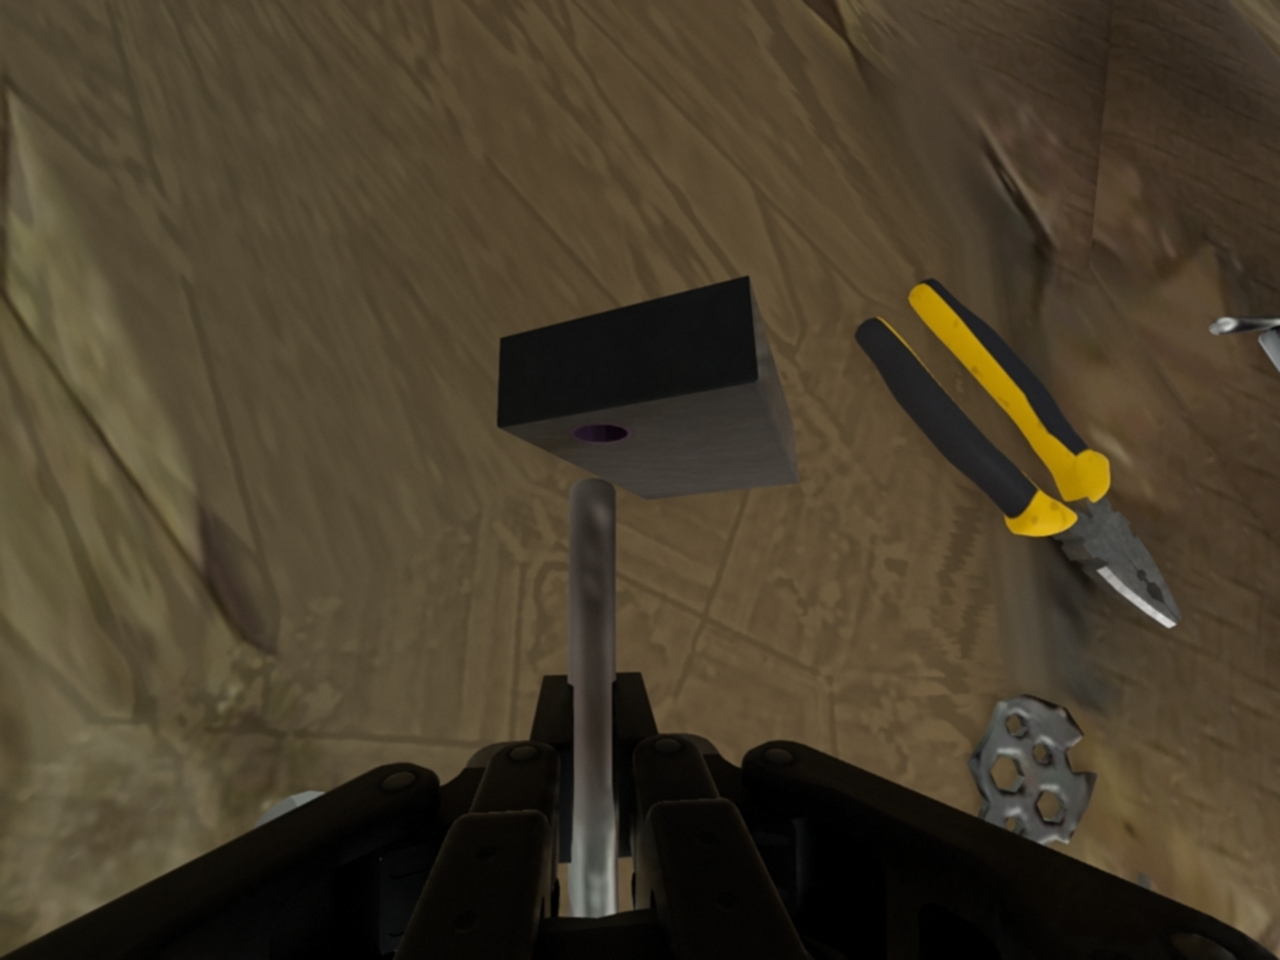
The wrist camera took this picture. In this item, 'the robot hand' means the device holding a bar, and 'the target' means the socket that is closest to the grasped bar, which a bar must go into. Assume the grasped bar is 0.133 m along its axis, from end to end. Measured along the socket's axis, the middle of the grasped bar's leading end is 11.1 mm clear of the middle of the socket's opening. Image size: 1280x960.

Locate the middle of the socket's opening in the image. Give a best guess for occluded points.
[601, 433]
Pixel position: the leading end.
[592, 477]
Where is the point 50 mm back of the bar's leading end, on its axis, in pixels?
[593, 676]
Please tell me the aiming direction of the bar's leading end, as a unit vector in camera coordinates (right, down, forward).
[-0.02, -0.99, 0.12]
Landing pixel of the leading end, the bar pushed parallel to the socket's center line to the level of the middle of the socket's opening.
[591, 437]
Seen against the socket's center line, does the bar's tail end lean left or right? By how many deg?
left, 0.3°
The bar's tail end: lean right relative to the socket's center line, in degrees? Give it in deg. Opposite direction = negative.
-0.3
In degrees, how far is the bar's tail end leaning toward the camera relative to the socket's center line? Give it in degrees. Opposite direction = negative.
-7.0
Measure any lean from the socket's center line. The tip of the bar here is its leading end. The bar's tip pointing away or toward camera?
toward
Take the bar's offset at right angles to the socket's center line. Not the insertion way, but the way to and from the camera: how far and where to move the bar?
2.6 mm closer to the camera
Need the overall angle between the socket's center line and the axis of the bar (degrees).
7.0°
